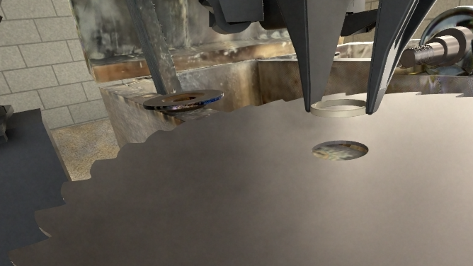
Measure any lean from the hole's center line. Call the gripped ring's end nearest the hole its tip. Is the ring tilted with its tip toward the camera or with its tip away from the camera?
It's tilted 2° with its tip toward the camera.

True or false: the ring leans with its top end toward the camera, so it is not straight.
False

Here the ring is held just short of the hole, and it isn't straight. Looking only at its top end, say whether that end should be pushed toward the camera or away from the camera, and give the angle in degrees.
Toward the camera, 2°
